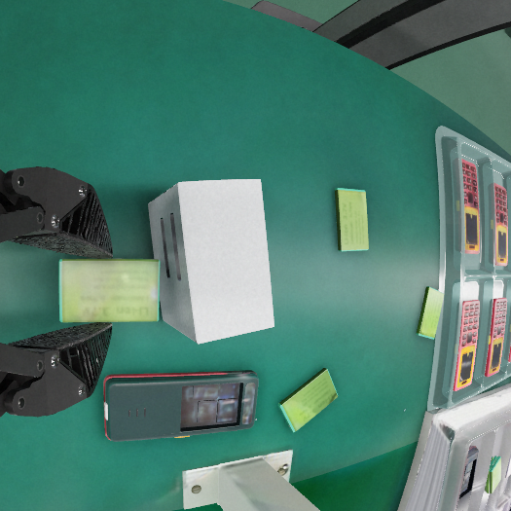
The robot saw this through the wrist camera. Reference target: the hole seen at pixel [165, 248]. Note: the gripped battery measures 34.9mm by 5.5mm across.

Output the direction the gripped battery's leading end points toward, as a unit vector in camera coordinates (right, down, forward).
[0.95, -0.01, 0.32]
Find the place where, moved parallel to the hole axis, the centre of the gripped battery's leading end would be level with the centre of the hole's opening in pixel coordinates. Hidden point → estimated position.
x=176, y=287
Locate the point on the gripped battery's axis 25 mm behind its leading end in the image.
x=114, y=290
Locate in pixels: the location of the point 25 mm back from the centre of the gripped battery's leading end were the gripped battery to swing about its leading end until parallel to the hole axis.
x=115, y=298
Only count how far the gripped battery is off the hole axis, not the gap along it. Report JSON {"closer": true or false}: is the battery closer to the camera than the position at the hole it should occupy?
{"closer": true}
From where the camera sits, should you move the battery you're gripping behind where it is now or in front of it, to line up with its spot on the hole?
Behind
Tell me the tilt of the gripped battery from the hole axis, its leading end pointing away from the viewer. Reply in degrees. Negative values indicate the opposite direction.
-7
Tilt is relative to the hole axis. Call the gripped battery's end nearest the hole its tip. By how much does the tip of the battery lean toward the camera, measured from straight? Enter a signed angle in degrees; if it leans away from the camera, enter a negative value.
7°
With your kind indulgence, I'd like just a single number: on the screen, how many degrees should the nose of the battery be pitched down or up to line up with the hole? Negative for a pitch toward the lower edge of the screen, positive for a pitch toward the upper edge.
+10°
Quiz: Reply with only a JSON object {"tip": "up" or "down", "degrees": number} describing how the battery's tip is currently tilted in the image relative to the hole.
{"tip": "down", "degrees": 10}
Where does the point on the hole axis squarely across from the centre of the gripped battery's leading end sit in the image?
x=148, y=250
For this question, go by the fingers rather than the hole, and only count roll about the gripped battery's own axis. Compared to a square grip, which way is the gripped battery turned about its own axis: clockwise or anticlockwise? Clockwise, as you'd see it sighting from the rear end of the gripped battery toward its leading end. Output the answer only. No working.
Clockwise
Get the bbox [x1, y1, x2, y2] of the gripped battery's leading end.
[158, 259, 160, 322]
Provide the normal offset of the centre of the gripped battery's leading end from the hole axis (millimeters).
26.7
